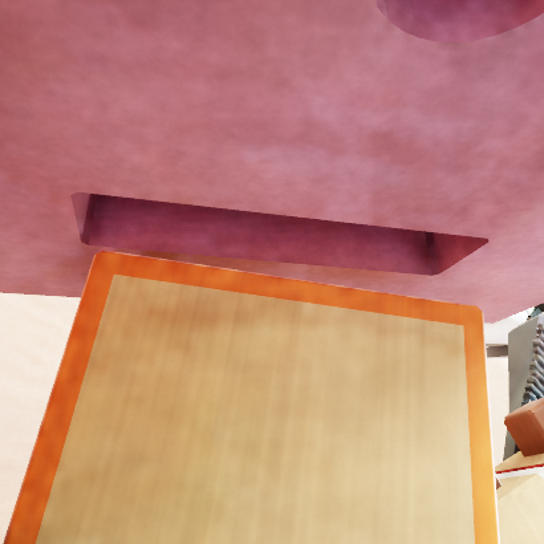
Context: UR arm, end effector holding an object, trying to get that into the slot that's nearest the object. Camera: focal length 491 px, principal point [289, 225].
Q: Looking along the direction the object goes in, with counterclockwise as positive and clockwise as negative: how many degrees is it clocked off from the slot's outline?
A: 8.6°

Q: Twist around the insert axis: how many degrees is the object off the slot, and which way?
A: 8.6°, counterclockwise

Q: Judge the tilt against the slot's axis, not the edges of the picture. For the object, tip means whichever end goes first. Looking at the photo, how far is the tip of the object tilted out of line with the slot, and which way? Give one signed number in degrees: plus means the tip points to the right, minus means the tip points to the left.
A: 7.5°

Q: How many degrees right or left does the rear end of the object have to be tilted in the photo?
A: 7.5° right.

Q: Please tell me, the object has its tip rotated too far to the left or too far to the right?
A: Too far to the right.

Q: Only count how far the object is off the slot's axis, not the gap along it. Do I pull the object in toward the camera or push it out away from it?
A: Pull it in toward the camera, 8.2 mm.
